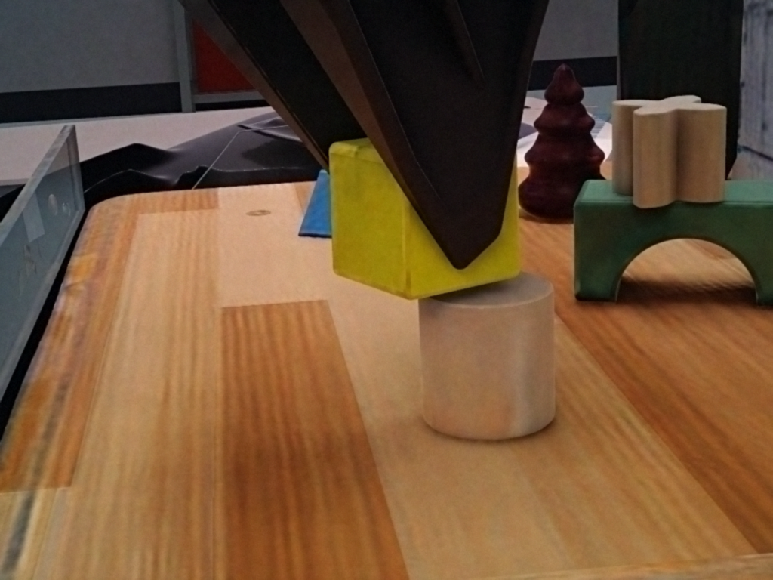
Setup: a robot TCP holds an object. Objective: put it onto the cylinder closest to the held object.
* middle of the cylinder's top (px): (485, 285)
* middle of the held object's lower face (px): (425, 276)
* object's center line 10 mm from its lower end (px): (423, 230)
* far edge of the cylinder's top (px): (483, 267)
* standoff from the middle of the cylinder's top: 2 mm
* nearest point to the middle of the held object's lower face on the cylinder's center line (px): (485, 275)
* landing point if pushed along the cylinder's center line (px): (425, 286)

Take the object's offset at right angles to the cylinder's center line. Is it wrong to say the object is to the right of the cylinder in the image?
Yes

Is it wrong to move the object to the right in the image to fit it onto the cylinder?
No

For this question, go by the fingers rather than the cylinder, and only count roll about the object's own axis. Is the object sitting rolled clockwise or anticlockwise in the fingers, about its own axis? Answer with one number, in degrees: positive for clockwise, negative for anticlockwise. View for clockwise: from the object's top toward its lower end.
-5

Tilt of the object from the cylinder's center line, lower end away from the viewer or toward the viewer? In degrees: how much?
toward, 1°

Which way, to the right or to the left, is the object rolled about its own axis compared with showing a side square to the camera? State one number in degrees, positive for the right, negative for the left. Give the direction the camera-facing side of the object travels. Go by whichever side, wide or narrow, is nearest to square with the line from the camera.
34

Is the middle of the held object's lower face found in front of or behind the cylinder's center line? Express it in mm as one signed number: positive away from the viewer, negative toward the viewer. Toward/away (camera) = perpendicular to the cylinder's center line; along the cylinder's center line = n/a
1
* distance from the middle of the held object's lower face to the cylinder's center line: 13 mm
